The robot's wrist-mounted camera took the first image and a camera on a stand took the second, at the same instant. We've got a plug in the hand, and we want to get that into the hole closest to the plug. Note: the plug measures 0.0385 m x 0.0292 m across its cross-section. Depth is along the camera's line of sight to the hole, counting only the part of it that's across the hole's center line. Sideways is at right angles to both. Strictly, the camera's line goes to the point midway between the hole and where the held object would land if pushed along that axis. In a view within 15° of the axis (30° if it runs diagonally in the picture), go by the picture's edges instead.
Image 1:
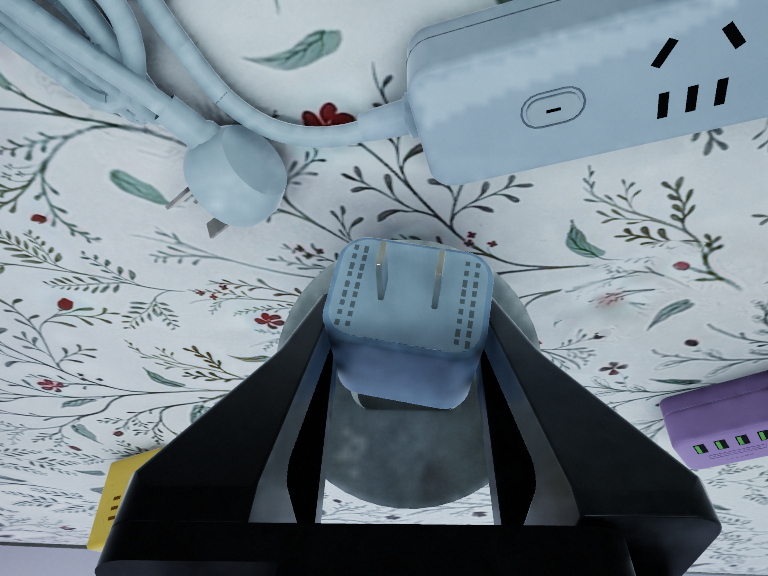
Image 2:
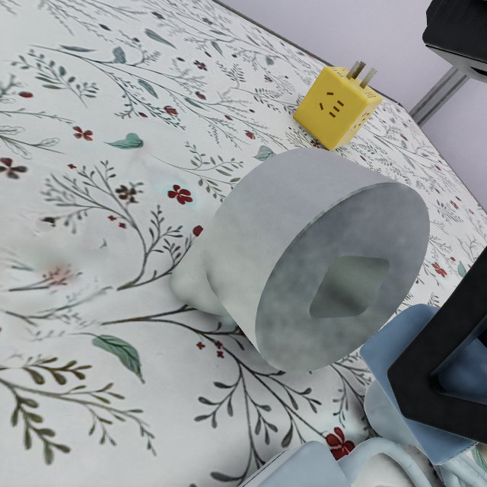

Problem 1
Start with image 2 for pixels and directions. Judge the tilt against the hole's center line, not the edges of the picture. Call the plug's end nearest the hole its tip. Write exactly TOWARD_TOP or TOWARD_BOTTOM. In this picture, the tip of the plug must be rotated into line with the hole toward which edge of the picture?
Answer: TOWARD_BOTTOM
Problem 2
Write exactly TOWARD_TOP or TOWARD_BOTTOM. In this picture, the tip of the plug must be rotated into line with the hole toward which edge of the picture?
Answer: TOWARD_BOTTOM
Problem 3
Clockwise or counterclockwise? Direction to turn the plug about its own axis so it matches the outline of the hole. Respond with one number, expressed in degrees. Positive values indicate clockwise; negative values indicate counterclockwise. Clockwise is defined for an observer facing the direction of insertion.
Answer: -10
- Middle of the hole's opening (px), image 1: (407, 365)
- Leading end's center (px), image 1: (407, 355)
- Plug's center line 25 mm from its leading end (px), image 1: (408, 318)
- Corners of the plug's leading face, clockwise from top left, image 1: (355, 302), (477, 323), (465, 414), (333, 390)
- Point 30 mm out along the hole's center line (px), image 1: (408, 353)
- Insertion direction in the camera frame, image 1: [0.04, 0.25, 0.97]
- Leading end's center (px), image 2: (405, 330)
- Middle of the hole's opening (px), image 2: (351, 288)
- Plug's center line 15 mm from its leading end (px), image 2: (433, 366)
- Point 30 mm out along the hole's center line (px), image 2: (409, 334)
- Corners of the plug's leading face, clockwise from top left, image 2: (349, 352), (413, 298), (455, 309), (398, 354)
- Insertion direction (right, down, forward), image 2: [-0.49, -0.47, 0.73]
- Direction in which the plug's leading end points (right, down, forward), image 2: [-0.38, -0.68, 0.63]
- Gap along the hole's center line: 28 mm
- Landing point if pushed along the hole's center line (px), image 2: (352, 287)
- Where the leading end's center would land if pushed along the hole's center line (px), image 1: (406, 366)
